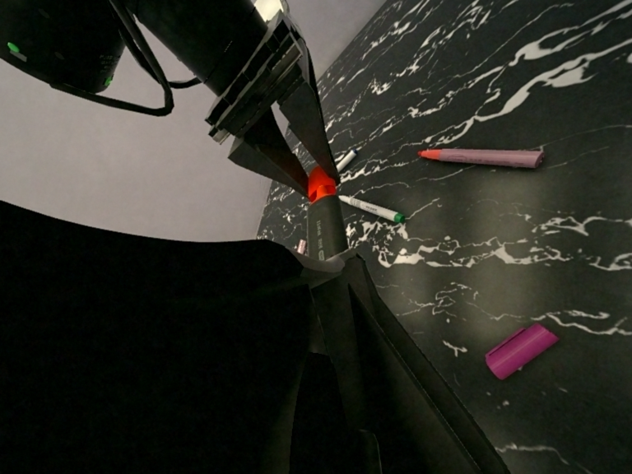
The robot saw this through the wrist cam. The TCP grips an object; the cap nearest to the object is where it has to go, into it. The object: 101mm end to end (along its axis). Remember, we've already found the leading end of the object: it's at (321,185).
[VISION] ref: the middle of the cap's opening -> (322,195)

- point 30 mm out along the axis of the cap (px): (325,221)
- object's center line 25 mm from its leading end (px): (323,205)

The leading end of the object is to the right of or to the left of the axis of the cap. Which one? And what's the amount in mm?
0.1 mm left
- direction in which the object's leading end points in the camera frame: [-0.04, -0.75, 0.66]
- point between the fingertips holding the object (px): (321,255)
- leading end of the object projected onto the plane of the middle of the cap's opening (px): (321,184)

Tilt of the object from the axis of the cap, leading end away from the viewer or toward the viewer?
away
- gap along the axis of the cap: 1.2 mm

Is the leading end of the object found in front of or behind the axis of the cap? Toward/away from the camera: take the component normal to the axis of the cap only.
in front

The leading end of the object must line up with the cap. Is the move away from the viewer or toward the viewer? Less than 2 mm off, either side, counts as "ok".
away
